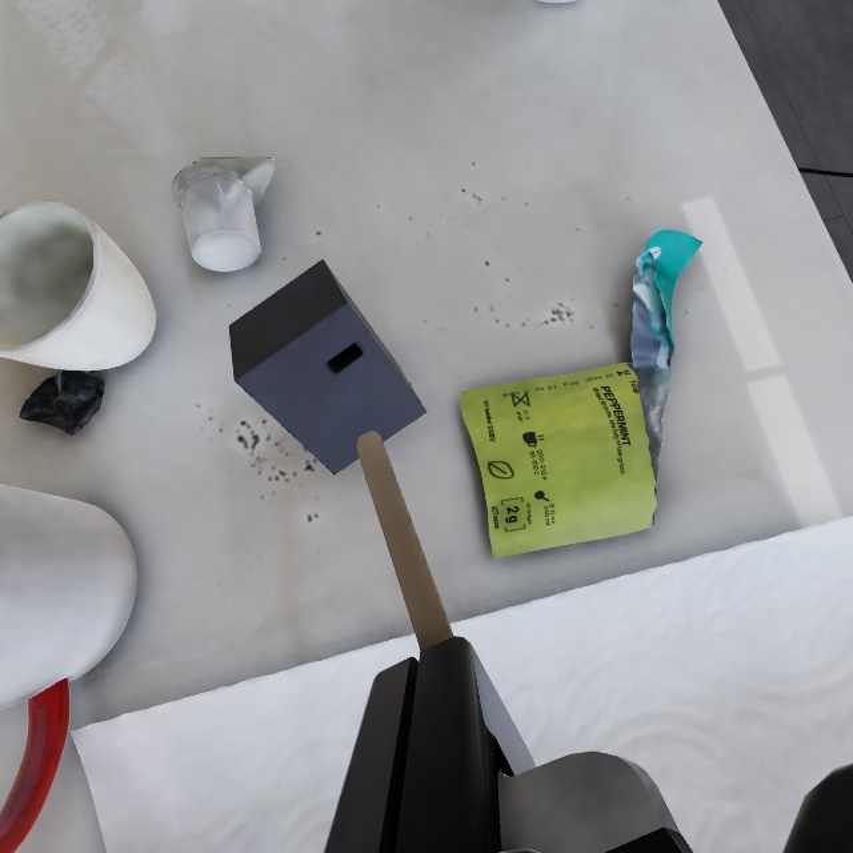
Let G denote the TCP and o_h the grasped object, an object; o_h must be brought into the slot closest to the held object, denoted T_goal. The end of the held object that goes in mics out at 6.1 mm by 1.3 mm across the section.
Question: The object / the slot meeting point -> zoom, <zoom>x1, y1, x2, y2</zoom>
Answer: <zoom>220, 260, 510, 550</zoom>
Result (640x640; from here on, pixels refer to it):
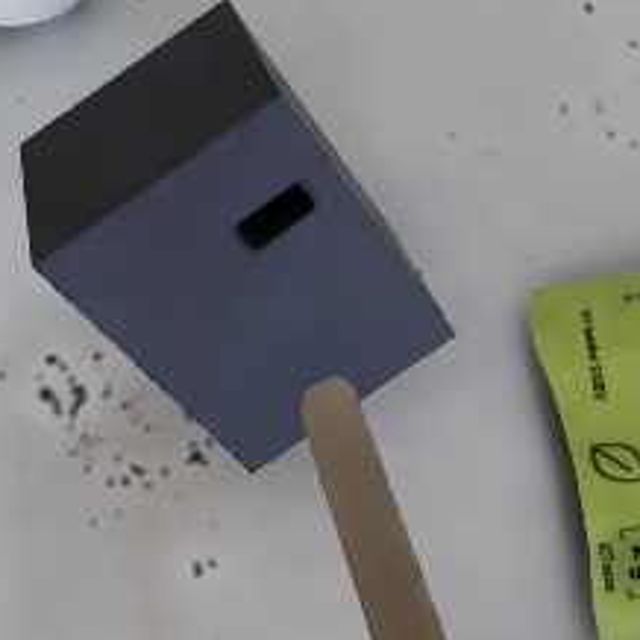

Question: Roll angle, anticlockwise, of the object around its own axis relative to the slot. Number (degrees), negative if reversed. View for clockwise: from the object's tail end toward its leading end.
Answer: 0

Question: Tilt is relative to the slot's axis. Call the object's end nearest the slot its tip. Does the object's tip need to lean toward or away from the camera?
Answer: It needs to lean away from the camera.
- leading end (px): (321, 385)
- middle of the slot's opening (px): (276, 217)
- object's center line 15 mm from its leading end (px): (362, 508)

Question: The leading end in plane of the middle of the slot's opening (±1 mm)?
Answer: no
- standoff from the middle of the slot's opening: 32.7 mm
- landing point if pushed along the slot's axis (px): (253, 224)
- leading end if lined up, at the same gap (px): (349, 376)
